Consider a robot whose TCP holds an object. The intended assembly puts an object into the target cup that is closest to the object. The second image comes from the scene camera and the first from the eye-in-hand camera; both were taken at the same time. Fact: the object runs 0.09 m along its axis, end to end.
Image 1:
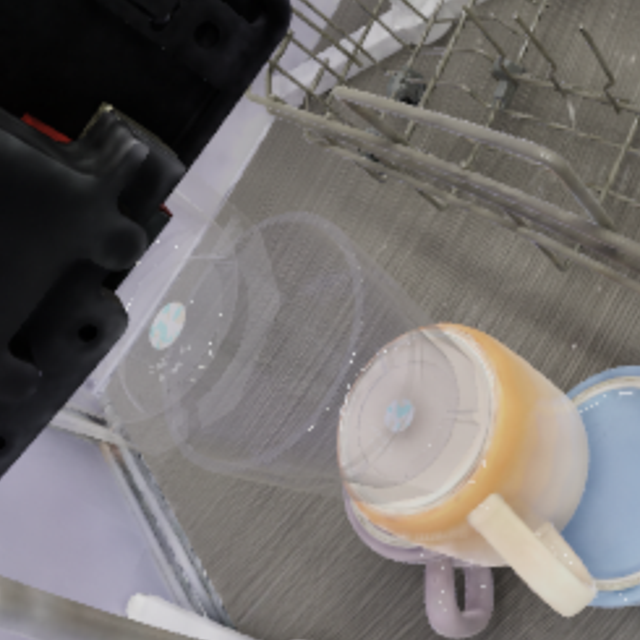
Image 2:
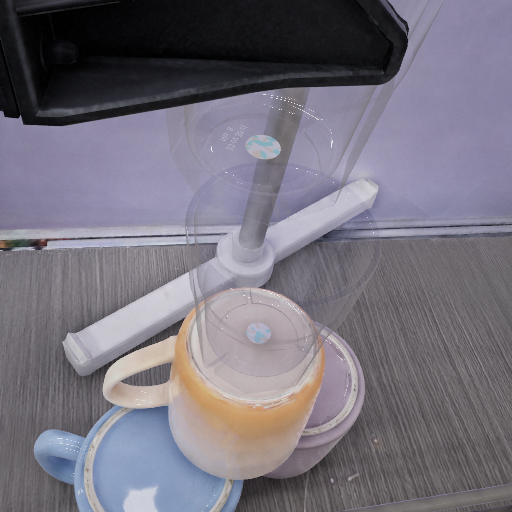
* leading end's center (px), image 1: (182, 334)
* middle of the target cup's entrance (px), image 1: (252, 337)
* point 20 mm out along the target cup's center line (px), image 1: (205, 313)
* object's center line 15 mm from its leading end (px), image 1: (141, 310)
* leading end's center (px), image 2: (261, 158)
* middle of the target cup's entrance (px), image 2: (284, 226)
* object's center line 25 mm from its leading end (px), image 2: (271, 104)
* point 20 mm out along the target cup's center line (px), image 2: (293, 191)
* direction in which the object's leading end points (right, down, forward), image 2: [-0.13, 0.60, 0.79]
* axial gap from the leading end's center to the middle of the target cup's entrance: 32.6 mm
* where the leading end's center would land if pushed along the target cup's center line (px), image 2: (250, 218)
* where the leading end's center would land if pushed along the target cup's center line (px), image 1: (265, 374)

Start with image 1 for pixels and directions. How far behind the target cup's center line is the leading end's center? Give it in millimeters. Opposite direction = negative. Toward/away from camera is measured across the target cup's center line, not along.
-12.6

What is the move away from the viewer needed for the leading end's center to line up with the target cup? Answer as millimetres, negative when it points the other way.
12.6

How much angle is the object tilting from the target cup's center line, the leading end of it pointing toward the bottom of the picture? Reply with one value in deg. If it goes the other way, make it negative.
3

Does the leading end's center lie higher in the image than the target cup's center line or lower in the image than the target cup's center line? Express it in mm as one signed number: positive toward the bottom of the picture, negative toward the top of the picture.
7.9

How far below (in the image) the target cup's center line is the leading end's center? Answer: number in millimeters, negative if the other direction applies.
7.9

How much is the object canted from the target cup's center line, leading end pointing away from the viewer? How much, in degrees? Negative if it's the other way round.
1

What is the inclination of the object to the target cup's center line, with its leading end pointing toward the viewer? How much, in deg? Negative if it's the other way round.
-1

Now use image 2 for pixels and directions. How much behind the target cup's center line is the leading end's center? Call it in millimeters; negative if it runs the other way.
0.3

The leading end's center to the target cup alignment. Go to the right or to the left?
right
